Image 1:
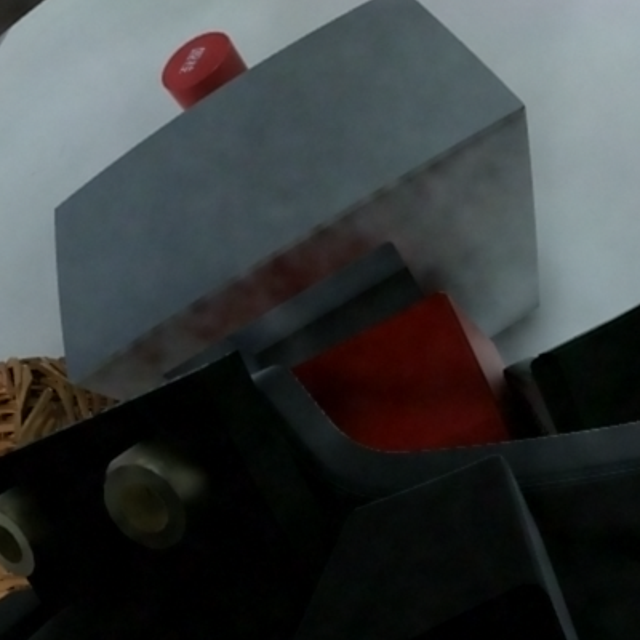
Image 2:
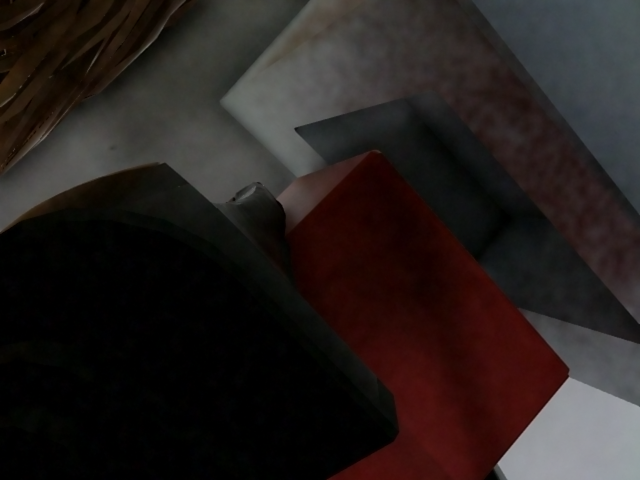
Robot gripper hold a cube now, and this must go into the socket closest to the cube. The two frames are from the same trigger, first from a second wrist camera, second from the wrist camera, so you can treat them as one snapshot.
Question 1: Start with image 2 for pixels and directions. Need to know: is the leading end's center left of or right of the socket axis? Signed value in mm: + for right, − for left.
-1
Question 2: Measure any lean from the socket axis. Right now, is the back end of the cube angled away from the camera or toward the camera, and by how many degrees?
Toward the camera, 2 degrees
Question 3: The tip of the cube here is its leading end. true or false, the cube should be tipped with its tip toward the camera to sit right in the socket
true
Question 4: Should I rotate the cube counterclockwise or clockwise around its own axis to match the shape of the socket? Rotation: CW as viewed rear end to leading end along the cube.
clockwise
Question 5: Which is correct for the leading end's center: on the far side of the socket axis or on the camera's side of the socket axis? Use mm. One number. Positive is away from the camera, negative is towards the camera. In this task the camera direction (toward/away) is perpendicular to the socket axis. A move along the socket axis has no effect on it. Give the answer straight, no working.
17
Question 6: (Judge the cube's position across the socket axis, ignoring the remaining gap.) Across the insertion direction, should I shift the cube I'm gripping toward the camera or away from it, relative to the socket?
I should shift it toward the camera.
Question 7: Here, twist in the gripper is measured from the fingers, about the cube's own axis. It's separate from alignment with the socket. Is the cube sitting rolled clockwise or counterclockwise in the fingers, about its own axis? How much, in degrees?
7 degrees counterclockwise
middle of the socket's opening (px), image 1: [321, 351]
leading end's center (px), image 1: [380, 366]
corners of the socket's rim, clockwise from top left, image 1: [159, 376], [390, 239], [444, 328], [279, 420]
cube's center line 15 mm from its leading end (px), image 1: [403, 424]
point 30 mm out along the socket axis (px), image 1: [379, 475]
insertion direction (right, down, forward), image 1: [-0.43, -0.75, 0.51]
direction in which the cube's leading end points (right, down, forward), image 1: [-0.35, -0.80, 0.49]
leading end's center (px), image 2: [414, 257]
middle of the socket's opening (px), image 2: [448, 222]
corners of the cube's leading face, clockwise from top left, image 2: [299, 175], [378, 144], [576, 373], [435, 324]
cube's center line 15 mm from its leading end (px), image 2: [362, 313]
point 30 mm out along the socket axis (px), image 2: [336, 366]
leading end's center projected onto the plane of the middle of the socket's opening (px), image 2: [426, 241]
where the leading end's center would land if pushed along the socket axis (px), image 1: [373, 353]
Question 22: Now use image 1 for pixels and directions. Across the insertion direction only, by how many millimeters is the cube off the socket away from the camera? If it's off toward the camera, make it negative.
+14 mm
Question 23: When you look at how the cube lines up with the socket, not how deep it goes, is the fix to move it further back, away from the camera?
No
